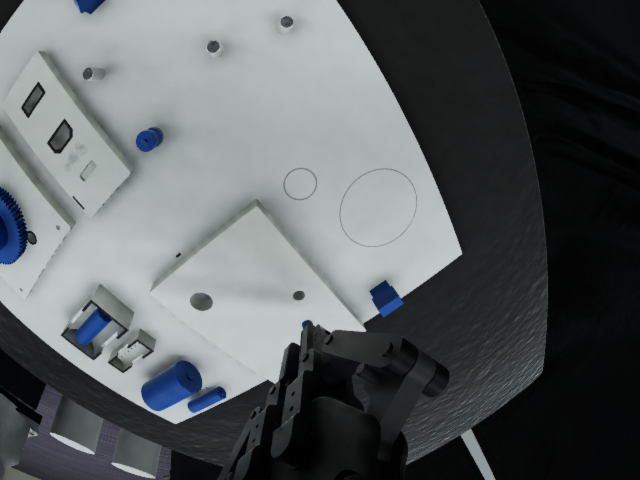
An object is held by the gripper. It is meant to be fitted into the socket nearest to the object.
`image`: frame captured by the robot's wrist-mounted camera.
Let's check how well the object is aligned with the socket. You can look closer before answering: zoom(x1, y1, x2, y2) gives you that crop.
zoom(250, 270, 350, 370)
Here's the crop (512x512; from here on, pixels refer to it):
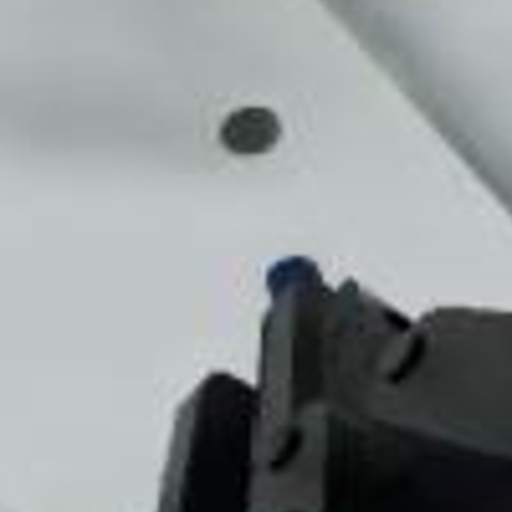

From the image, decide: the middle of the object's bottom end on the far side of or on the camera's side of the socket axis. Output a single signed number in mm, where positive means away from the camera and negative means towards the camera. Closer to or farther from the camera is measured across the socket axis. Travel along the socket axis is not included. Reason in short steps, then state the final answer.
Leading end at (292,274), socket at (251,132)
Gap along the axis ≈ 20.0 mm
Pushed straight in, it lands at (266,181)
Its miss has a component of 51.7 px away from the camera
Scale that way ≈ 5.18 px/mm
Offset = 51.7 / 5.18 = 10.0 mm
So: 10.0

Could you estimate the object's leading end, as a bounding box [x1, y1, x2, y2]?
[264, 253, 319, 294]

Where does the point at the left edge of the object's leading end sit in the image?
(264,281)

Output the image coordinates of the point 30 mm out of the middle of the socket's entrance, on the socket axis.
(290,275)

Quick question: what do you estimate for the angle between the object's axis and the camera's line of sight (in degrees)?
46

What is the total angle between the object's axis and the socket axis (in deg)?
1
